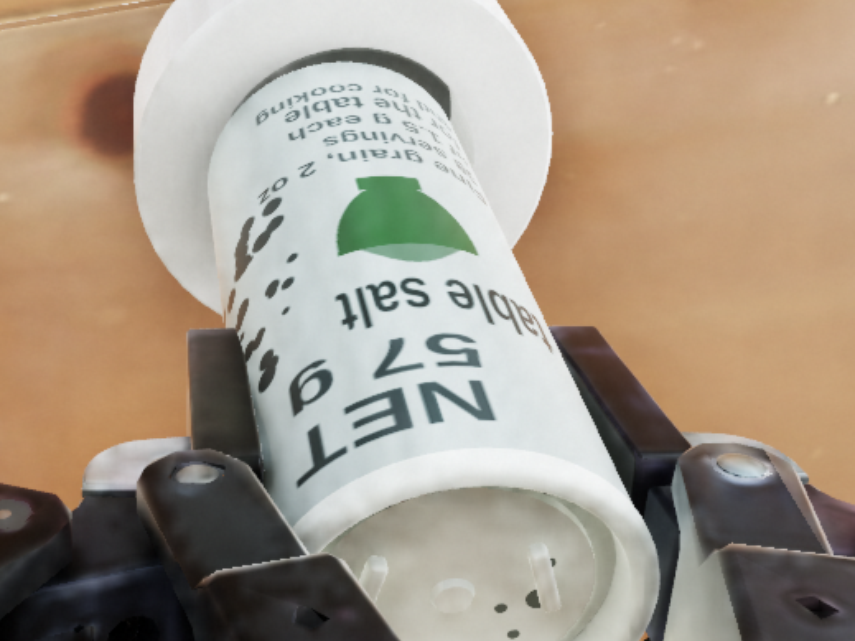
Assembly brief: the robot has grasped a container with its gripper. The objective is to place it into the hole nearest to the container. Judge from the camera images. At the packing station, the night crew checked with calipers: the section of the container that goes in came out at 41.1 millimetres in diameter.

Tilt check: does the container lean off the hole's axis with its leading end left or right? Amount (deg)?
0.3 degrees right
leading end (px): (332,177)
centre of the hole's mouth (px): (343,172)
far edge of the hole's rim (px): (374,276)
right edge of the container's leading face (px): (454,139)
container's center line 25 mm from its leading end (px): (354,258)
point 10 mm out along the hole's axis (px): (352,201)
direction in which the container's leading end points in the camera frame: [-0.05, -0.60, 0.80]
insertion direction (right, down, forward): [-0.05, -0.59, 0.80]
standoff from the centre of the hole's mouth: 0.9 mm
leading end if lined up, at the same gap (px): (344,174)
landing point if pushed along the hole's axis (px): (331,174)
